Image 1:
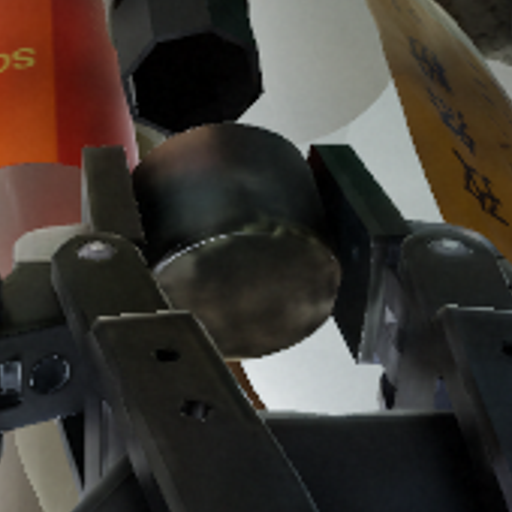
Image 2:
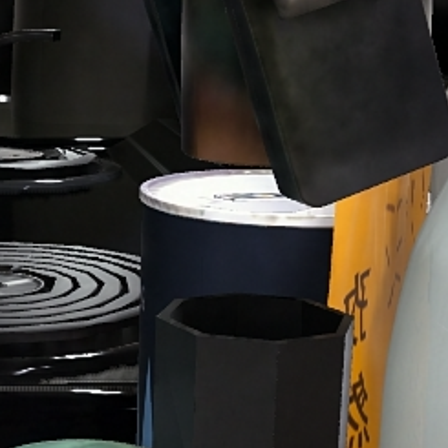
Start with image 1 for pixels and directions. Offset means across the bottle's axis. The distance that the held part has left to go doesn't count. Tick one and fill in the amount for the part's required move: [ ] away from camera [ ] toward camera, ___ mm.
Toward camera, 6.9 mm

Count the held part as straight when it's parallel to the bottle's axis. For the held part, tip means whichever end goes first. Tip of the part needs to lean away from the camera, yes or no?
No

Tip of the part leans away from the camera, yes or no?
Yes
